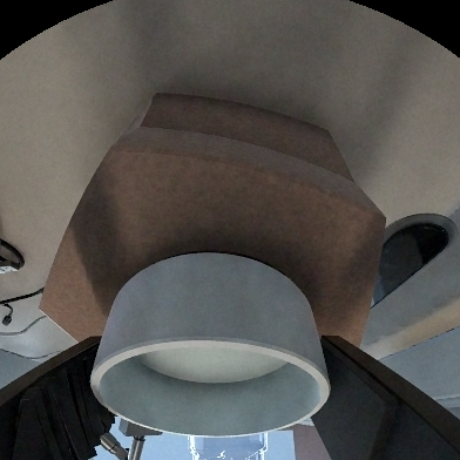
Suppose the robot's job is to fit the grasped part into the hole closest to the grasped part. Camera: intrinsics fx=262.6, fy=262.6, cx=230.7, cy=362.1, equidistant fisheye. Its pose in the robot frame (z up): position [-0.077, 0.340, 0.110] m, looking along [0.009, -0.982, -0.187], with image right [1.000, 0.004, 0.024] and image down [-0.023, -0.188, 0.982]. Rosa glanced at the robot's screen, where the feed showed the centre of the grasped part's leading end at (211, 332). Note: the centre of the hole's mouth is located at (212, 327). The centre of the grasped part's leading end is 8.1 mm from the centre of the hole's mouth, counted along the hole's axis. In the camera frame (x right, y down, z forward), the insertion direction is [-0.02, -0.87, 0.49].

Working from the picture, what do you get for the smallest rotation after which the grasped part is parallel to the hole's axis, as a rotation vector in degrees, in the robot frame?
[1, 1, 0]

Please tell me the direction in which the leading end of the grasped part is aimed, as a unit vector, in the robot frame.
[0.02, -0.34, -0.94]

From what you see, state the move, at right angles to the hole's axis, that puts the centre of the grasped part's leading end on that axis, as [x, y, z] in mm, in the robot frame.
[-0.5, -7.2, 2.4]

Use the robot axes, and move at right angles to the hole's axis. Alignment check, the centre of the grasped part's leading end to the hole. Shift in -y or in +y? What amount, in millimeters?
-y, 7 mm

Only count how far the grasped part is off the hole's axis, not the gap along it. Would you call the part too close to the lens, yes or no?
Yes

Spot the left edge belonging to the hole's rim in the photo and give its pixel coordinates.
(121, 327)

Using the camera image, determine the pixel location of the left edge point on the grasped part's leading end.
(116, 331)

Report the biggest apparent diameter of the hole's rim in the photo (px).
188 px

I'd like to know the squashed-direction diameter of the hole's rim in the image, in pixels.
120 px

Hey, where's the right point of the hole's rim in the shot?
(302, 330)

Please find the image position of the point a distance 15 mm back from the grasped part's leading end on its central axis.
(209, 371)

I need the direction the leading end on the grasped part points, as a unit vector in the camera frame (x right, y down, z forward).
[-0.01, -0.86, 0.51]

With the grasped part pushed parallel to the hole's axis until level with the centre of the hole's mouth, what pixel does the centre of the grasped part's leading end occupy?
(211, 314)
